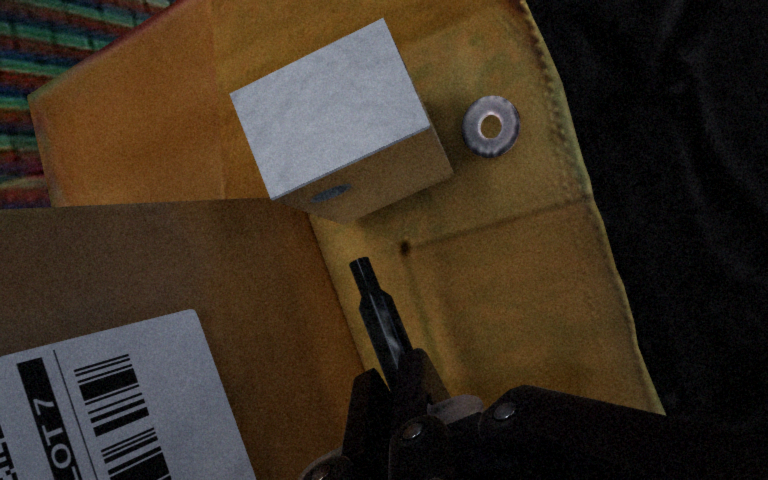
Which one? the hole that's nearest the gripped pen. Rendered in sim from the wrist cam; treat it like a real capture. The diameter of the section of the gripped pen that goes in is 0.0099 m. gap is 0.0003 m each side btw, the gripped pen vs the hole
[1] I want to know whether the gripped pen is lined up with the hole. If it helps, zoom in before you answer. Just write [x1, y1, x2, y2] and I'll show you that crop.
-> [170, 130, 470, 430]
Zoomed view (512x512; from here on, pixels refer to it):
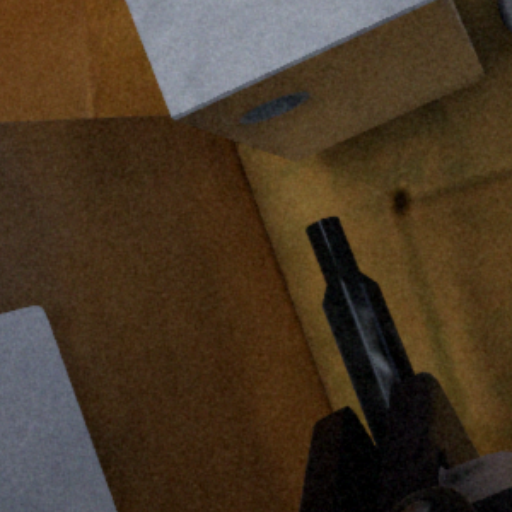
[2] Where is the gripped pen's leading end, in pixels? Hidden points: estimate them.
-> (322, 224)
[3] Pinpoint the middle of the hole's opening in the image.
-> (274, 108)
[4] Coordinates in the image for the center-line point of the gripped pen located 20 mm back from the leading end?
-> (365, 334)
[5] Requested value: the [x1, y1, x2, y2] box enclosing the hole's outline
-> [246, 94, 302, 120]
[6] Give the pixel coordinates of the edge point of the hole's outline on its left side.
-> (246, 119)
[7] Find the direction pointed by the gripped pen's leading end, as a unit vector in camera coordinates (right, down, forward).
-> [-0.36, -0.88, 0.30]
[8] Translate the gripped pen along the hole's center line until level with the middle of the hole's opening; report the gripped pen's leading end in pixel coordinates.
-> (270, 98)
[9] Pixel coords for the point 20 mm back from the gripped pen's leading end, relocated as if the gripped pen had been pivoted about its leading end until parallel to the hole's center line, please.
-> (367, 335)
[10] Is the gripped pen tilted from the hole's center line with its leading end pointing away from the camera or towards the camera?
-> Away
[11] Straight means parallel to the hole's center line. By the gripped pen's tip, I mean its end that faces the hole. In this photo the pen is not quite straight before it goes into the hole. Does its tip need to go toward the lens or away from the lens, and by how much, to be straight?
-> Toward the lens, 10°
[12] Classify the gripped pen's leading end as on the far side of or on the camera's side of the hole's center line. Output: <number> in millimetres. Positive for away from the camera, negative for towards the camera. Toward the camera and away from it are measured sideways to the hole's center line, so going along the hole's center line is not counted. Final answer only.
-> -7.7
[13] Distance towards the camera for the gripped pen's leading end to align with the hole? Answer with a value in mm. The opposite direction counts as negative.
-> -7.7
